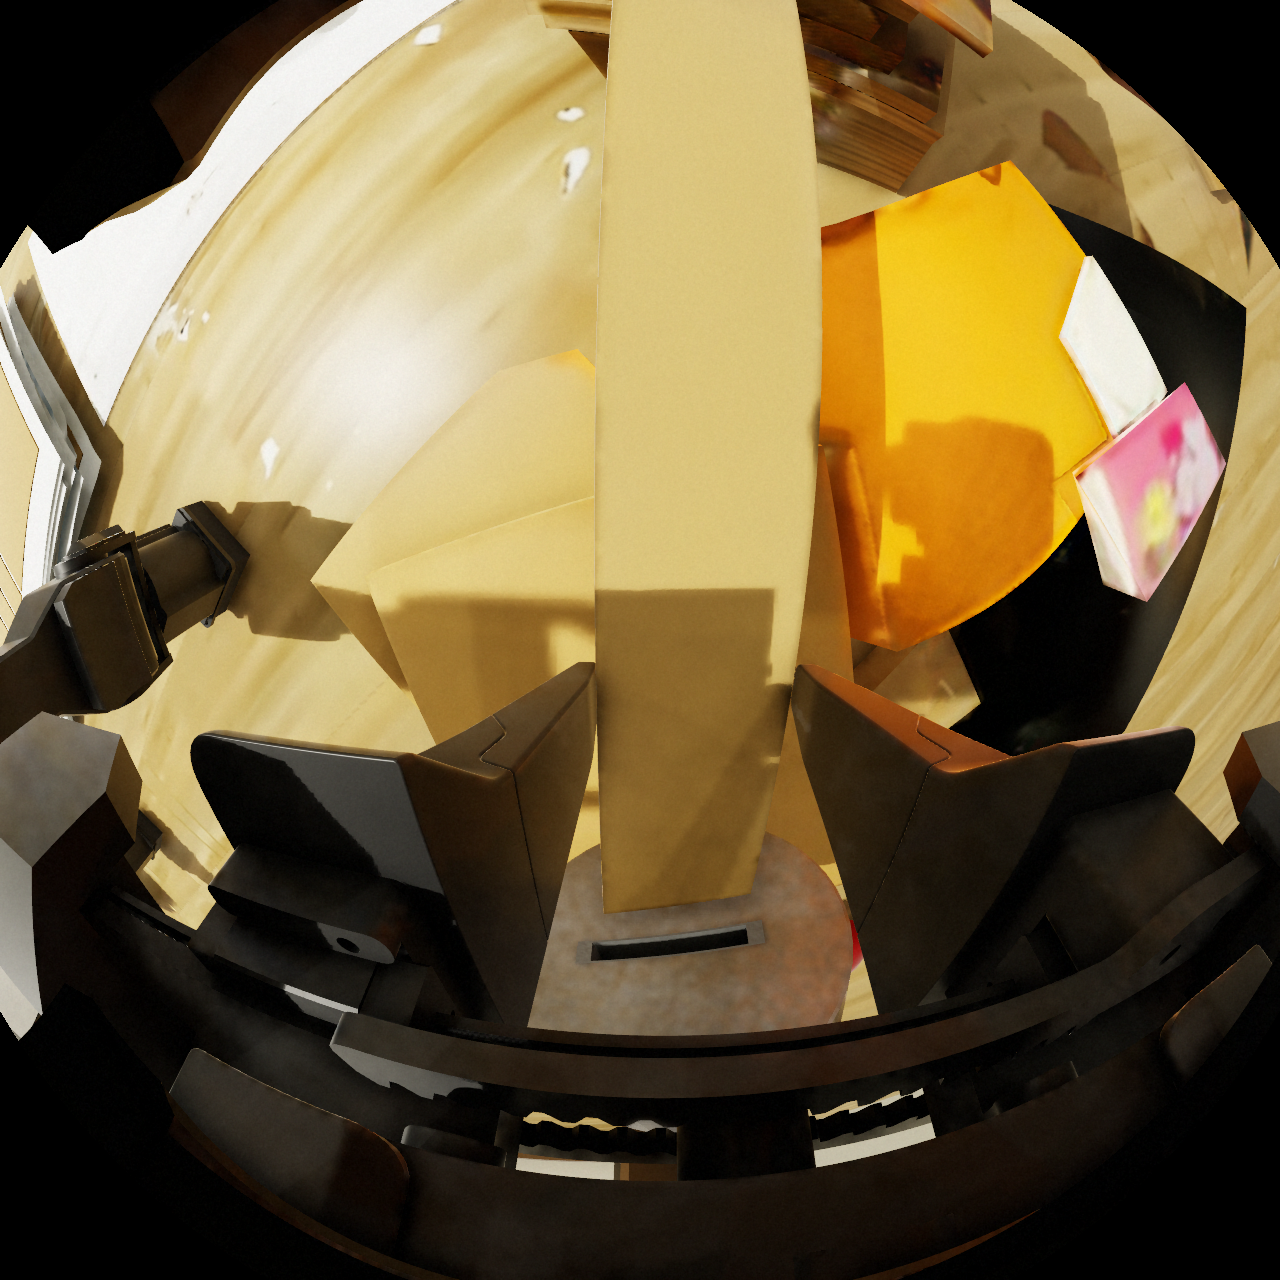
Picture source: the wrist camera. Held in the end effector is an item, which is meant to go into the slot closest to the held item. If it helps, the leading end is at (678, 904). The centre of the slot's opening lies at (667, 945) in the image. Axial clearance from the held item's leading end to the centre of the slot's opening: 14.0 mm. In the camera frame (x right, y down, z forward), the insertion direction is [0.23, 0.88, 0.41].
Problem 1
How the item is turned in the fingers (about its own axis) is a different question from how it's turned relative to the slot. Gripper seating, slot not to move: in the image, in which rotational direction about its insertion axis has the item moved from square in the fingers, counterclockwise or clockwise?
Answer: Counterclockwise
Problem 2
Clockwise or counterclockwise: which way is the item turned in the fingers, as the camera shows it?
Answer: counterclockwise
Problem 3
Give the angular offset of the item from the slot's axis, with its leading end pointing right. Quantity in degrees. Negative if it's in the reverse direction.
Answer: -15
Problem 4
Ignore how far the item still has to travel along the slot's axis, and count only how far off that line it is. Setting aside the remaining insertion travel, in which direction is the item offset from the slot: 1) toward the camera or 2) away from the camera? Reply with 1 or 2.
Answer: 2
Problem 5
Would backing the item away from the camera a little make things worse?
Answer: Yes
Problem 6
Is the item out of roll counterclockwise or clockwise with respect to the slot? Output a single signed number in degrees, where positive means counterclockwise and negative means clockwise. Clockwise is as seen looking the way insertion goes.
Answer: 10
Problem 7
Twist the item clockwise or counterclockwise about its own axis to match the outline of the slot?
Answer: Clockwise
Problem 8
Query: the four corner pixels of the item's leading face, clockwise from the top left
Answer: (603, 908), (747, 891), (749, 896), (603, 914)
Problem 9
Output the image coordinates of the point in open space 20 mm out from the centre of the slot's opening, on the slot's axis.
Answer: (654, 911)
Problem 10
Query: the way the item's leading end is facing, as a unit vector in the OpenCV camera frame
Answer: [-0.02, 0.92, 0.38]
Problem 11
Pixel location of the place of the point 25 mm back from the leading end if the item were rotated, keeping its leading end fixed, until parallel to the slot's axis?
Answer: (661, 852)
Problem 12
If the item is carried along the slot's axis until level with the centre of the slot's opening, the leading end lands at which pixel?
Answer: (685, 927)
